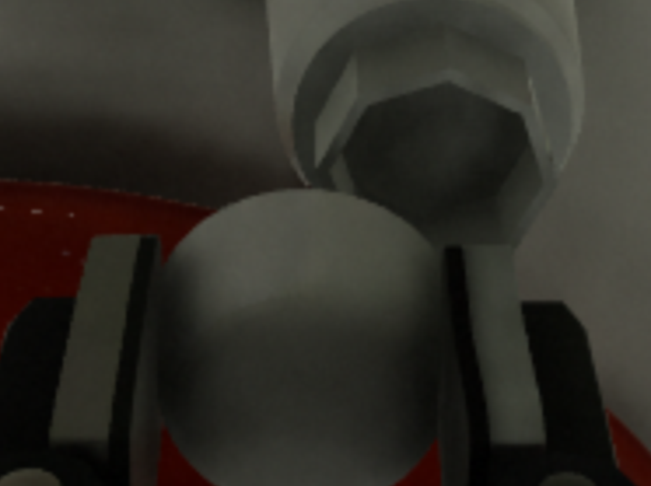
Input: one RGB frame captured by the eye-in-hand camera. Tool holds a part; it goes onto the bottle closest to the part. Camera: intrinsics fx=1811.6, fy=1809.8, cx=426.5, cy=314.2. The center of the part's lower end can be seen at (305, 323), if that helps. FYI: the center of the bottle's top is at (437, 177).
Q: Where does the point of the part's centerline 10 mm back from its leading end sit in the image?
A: (304, 377)
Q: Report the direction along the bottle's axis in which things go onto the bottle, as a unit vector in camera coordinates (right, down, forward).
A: [-0.05, -0.56, 0.83]
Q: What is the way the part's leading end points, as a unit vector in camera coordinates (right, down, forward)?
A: [-0.05, -0.54, 0.84]
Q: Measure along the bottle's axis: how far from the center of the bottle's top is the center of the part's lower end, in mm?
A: 14 mm
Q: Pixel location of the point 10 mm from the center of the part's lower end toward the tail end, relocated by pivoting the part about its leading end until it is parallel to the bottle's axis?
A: (304, 379)
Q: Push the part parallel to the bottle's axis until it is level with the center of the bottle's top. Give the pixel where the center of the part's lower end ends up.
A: (306, 251)
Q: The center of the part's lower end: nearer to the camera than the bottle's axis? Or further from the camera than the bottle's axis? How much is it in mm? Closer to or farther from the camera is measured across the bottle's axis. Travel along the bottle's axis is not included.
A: 9 mm further
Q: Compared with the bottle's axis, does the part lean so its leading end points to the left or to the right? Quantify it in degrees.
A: 0.2° left
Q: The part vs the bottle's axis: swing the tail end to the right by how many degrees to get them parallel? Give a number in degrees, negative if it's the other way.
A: -0.2
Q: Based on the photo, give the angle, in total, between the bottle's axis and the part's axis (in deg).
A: 1.4
